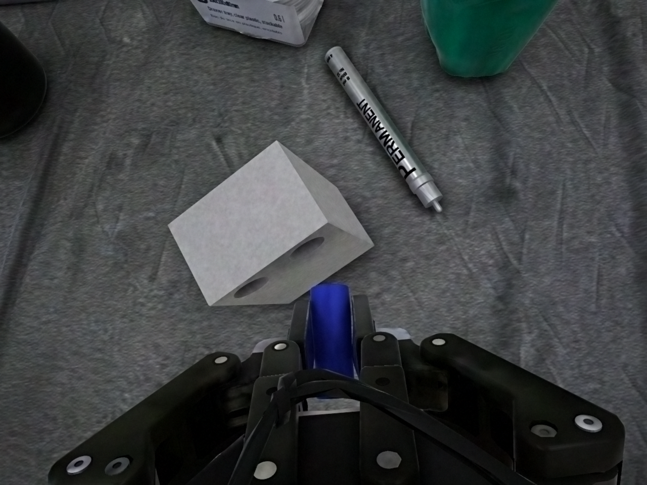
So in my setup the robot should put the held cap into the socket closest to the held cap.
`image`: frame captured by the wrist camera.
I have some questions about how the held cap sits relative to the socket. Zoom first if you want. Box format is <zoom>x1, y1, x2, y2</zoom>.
<zoom>230, 180, 460, 410</zoom>
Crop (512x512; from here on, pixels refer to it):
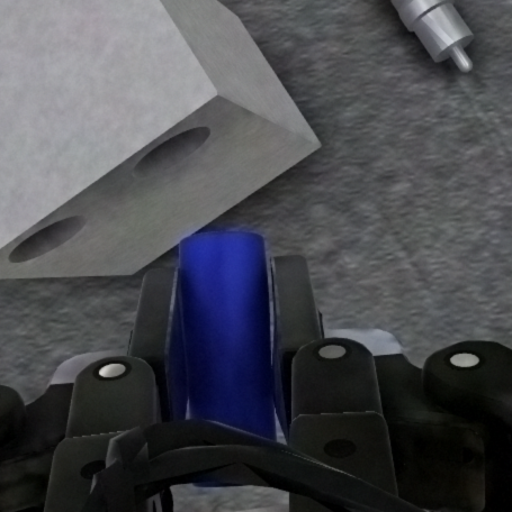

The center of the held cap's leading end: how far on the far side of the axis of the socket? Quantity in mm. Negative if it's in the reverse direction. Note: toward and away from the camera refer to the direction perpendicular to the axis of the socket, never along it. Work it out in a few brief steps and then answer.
Leading end at [221, 238], socket at [171, 152]
Gap along the axis ≈ 20.0 mm
Pushed straight in, it lands at [170, 153]
Its miss has a component of 0.3 px towards the camera
Scale that way ≈ 1.39 px/mm
Offset = 0.3 / 1.39 = 0.2 mm
Final answer: -0.2

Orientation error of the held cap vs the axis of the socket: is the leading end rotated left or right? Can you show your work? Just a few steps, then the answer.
Leading end at [221, 238]
30 mm back along its center line: [231, 397]
If it were straight, that would be at [303, 374]
The difference has a component of 74.1 px left
At about 5.4 px/mm, that's 74.1 / 5.4 = 13.7 mm
Its rear end leans asin(13.7 / 30) = 27° that way, so its leading end points right
Final answer: right
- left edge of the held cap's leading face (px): [178, 241]
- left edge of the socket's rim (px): [132, 175]
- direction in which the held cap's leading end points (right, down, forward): [-0.06, -0.96, 0.27]
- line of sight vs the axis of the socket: 74°
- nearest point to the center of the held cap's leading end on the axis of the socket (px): [222, 237]
